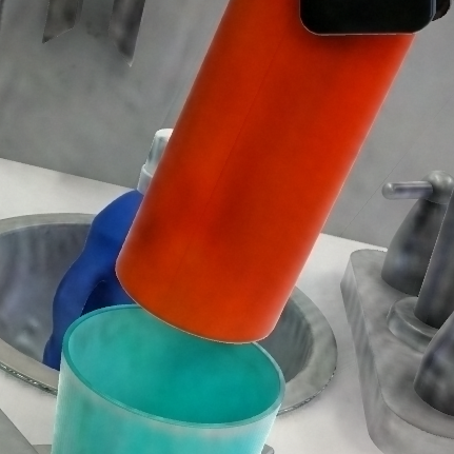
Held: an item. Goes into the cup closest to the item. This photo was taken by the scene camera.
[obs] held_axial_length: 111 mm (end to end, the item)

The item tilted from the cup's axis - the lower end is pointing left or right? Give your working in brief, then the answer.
Lower end at (193, 296)
50 mm back along its center line: (286, 79)
If it were straight, that would be at (251, 69)
The difference has a component of 37.1 px right
At about 5.18 px/mm, that's 37.1 / 5.18 = 7.2 mm
Its tail end leans asin(7.2 / 50) = 8° that way, so its lower end points left
Answer: left

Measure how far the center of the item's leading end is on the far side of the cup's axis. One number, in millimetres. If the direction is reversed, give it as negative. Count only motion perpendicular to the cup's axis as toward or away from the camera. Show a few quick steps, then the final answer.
Lower end at (193, 296), cup at (174, 359)
Gap along the axis ≈ 15.7 mm
Pushed straight in, it lands at (177, 361)
Its miss has a component of 0.7 px towards the camera
Scale that way ≈ 2.31 px/mm
Offset = 0.7 / 2.31 = 0.3 mm
Answer: -0.3
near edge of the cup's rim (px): (160, 417)
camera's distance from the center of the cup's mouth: 22.5 cm
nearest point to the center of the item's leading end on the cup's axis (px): (191, 295)
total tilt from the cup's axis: 8°
